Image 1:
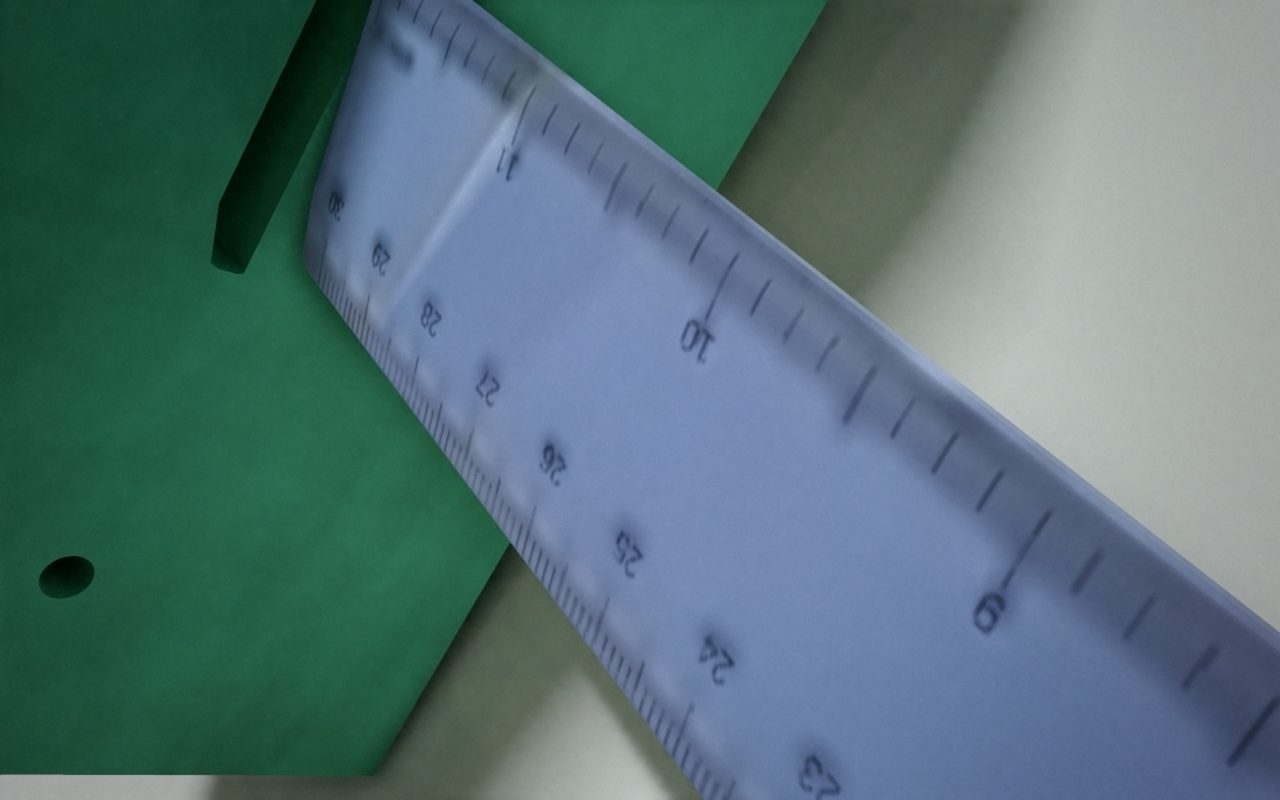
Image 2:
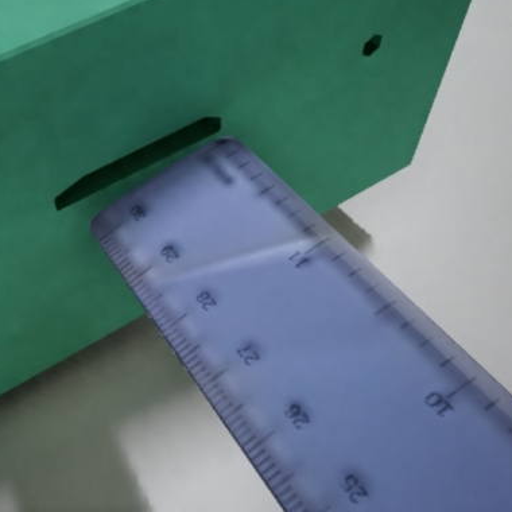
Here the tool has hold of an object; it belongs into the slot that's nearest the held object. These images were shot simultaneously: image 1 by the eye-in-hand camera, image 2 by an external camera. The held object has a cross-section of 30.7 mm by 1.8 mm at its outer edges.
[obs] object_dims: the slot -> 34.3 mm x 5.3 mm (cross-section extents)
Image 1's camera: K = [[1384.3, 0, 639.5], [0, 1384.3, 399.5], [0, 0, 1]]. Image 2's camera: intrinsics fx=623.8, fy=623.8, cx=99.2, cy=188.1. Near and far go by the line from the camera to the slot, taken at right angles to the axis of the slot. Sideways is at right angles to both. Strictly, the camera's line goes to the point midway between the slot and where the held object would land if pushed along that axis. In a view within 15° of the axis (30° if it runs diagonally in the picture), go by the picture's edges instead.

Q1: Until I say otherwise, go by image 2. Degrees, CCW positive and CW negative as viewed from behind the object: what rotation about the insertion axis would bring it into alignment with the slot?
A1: -11°
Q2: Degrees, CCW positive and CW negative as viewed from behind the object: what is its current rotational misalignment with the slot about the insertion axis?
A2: 11°
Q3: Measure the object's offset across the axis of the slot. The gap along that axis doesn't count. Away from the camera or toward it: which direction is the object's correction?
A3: Toward the camera.
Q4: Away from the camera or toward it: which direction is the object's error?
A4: Away from the camera.
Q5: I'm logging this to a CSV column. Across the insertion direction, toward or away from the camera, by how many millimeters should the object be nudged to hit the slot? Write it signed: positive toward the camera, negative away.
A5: 3.5
